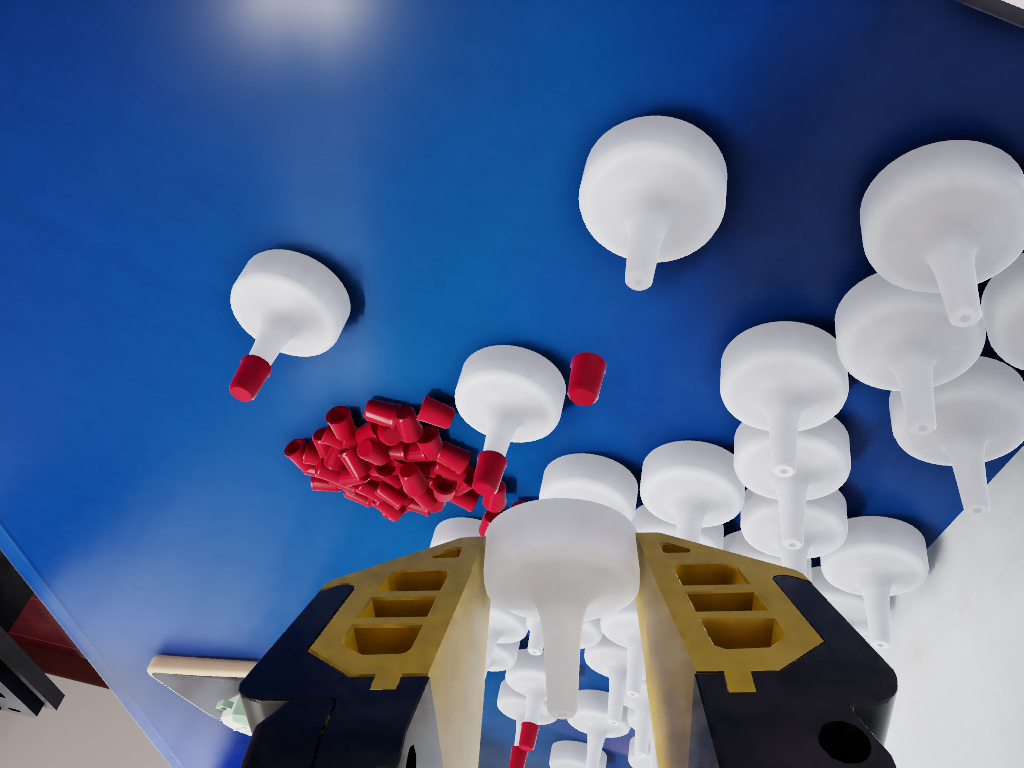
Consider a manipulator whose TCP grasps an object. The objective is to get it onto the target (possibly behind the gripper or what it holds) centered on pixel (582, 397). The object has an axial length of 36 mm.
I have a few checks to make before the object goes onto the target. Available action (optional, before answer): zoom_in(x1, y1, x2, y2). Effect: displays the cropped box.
zoom_in(390, 300, 850, 760)
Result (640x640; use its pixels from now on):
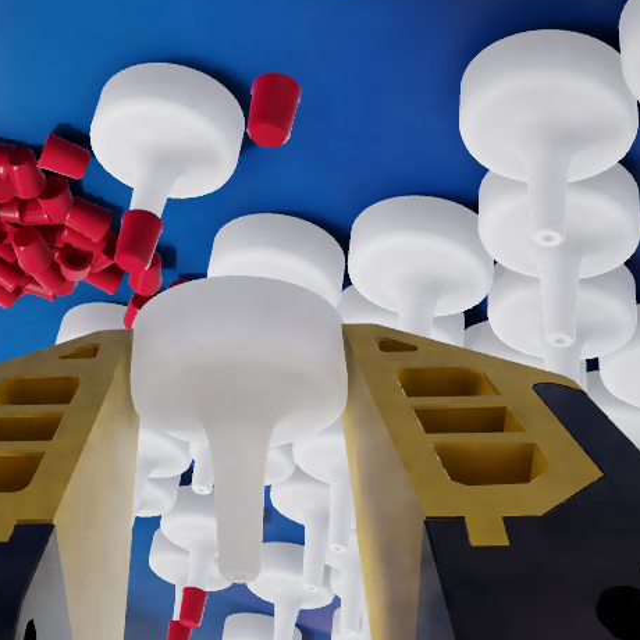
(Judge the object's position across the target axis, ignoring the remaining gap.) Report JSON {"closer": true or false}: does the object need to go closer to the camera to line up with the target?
{"closer": true}
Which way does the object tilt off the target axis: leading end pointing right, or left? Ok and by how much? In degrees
Left, 10°
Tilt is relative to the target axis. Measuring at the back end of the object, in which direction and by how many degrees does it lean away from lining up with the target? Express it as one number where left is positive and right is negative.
-10°
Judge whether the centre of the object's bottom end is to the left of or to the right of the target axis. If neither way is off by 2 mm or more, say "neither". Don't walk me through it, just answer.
neither
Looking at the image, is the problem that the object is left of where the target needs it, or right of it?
It's right of it.
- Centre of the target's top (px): (267, 135)
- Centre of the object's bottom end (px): (238, 334)
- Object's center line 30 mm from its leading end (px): (239, 531)
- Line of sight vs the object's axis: 59°
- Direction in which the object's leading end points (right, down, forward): [0.03, -0.75, 0.66]
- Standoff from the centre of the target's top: 32.9 mm
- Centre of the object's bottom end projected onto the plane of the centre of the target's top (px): (270, 167)
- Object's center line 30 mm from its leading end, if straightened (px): (201, 526)
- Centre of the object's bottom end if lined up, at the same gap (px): (234, 304)
